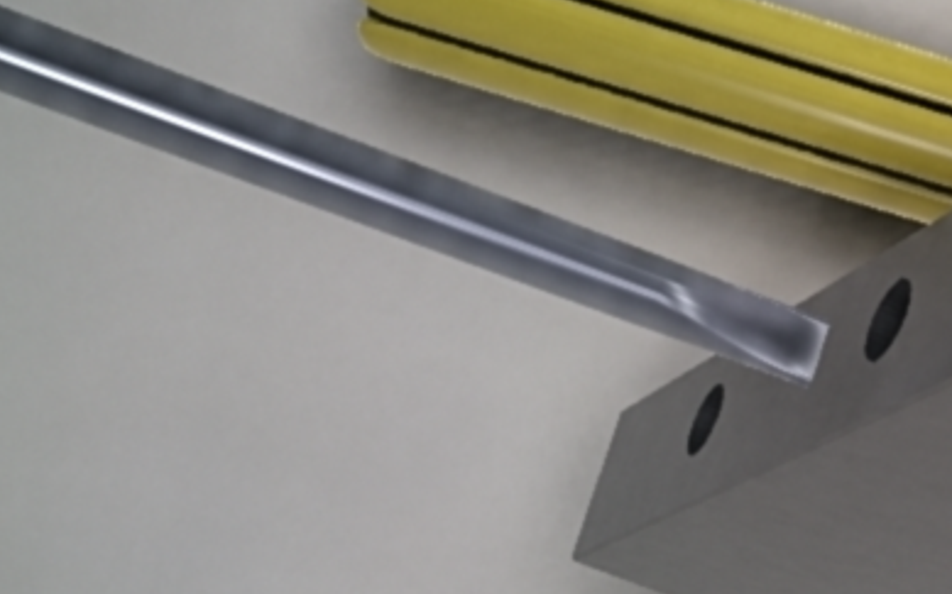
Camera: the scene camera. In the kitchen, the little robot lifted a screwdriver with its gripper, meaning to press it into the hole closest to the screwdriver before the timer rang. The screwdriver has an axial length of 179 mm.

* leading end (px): (818, 353)
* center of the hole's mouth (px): (888, 319)
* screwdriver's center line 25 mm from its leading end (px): (466, 222)
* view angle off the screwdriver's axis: 78 degrees
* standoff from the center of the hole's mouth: 4.9 mm
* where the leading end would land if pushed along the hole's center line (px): (879, 380)
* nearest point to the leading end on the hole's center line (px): (828, 293)
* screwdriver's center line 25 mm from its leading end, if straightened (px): (477, 206)

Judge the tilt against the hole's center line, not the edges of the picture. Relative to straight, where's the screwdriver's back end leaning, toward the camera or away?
It's leaning away from the camera.

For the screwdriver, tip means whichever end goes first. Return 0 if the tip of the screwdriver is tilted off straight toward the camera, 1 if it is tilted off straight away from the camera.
0

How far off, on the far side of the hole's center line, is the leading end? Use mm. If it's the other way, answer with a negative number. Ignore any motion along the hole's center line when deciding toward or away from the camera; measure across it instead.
-3.7

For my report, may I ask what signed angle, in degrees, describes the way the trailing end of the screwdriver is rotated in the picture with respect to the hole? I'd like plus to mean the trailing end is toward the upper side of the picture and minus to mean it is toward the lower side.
-3°

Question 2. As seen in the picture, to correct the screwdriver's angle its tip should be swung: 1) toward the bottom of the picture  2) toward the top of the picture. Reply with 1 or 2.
1
